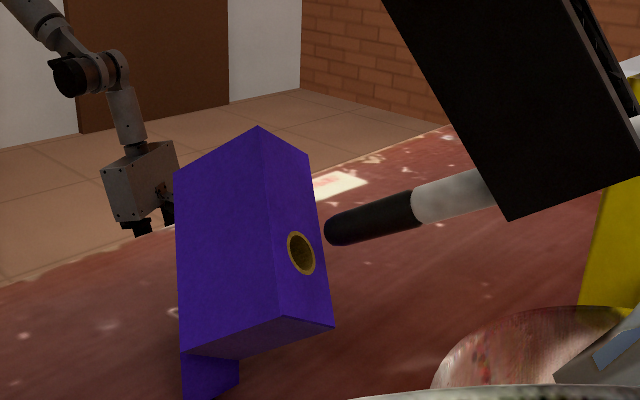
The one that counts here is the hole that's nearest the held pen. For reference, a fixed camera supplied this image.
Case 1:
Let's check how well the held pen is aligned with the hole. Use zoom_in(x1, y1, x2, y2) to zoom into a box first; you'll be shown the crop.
zoom_in(260, 140, 440, 320)
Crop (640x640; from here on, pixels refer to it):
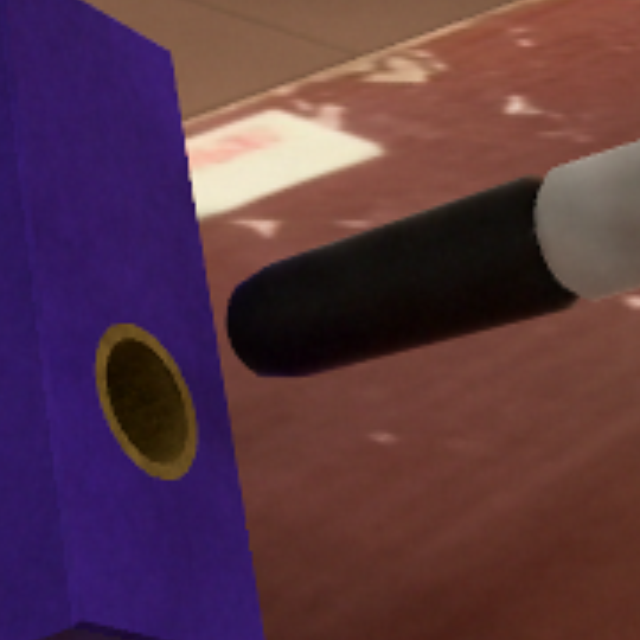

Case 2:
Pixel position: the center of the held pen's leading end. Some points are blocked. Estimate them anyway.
[248, 332]

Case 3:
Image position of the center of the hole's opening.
[147, 400]

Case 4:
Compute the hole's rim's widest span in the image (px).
134

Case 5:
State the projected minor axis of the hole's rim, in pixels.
70

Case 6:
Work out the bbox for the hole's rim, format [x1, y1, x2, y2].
[105, 338, 187, 464]

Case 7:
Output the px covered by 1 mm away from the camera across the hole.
6.7

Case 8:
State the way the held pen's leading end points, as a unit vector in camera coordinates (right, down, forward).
[-0.78, 0.27, 0.56]

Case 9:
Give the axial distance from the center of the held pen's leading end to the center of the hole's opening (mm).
9

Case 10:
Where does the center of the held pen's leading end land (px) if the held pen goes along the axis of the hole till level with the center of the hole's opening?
[154, 371]

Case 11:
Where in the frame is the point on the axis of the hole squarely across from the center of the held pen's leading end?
[242, 361]

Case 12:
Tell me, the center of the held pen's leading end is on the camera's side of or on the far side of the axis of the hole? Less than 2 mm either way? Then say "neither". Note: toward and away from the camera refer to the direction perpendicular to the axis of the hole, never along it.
far side

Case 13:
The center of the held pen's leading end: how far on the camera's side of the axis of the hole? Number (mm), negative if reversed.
-3

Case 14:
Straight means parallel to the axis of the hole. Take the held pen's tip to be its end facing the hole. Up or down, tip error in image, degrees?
Up 5°

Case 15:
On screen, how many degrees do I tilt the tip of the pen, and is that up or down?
5°, down

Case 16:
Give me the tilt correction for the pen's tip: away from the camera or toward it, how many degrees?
Toward the camera, 6°

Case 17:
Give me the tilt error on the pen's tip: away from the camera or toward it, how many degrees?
Away from the camera, 6°

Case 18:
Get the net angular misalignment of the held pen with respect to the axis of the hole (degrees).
8
